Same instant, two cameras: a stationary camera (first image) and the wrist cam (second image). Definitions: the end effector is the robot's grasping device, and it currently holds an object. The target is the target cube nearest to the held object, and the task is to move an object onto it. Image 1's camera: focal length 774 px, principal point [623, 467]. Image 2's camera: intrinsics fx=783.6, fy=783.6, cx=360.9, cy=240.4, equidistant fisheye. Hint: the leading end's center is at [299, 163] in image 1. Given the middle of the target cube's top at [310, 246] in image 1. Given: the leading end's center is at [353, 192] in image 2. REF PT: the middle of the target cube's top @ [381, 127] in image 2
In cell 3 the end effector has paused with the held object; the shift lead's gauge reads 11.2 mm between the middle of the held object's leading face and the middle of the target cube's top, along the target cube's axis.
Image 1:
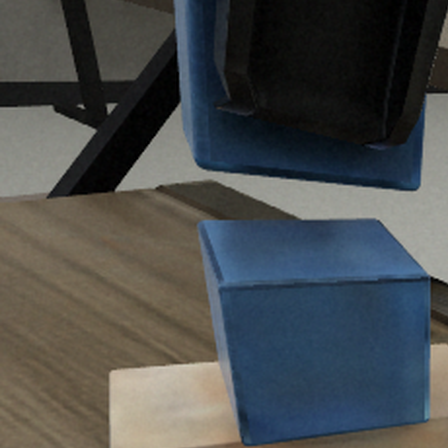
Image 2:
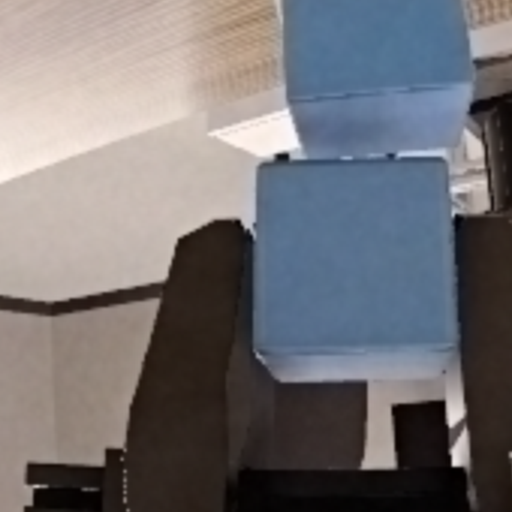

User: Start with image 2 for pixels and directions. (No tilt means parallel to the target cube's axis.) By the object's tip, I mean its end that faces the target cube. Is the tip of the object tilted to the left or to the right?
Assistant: The tip is tilted to the right.
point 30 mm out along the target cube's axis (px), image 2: [397, 303]
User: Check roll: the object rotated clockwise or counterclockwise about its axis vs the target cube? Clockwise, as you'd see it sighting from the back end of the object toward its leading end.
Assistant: clockwise
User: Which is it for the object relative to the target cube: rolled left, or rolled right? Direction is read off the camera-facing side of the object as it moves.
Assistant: right
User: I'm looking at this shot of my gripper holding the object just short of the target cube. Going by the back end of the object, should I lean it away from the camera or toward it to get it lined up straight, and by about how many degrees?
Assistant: Away from the camera, 5°
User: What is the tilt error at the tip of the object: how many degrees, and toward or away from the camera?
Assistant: 5° away from the camera
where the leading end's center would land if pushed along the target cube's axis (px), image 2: [347, 129]
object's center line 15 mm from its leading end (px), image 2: [354, 280]
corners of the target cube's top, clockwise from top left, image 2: [282, 101], [478, 84], [461, 149], [303, 162]
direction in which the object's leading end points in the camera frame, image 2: [-0.02, -0.95, 0.30]
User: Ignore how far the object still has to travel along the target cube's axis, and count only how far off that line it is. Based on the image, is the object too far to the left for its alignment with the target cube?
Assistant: Yes
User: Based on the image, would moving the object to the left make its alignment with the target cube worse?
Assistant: Yes
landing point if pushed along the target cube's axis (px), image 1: [305, 234]
